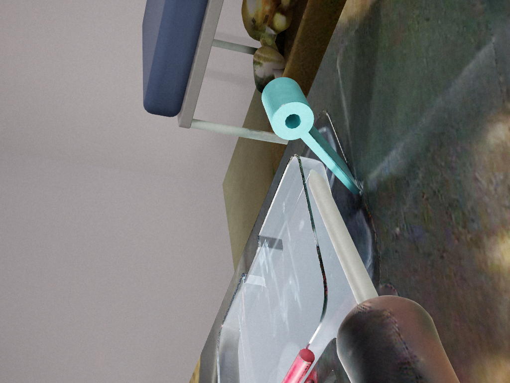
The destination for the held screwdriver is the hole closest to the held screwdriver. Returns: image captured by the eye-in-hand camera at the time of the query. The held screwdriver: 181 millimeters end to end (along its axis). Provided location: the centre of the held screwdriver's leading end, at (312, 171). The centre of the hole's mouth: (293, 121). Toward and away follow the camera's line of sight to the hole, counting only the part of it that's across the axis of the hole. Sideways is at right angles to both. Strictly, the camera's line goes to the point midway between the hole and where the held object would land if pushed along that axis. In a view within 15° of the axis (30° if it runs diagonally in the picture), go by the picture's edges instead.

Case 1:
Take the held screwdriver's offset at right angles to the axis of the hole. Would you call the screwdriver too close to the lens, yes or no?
Yes
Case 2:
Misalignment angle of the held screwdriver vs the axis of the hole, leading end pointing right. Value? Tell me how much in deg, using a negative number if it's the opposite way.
1
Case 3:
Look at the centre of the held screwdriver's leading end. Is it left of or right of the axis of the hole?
Left
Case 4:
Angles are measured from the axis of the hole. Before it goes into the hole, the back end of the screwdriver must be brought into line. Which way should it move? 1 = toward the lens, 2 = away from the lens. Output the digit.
2
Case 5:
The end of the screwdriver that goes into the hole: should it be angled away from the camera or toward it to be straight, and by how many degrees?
Toward the camera, 5°
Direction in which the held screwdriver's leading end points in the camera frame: [-0.12, -0.51, 0.85]
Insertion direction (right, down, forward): [-0.16, -0.57, 0.81]
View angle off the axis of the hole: 31°
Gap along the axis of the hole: 40.7 mm
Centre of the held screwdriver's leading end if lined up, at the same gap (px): (318, 177)
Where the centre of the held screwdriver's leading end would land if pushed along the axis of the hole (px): (287, 115)
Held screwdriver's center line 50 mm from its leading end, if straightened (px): (355, 268)
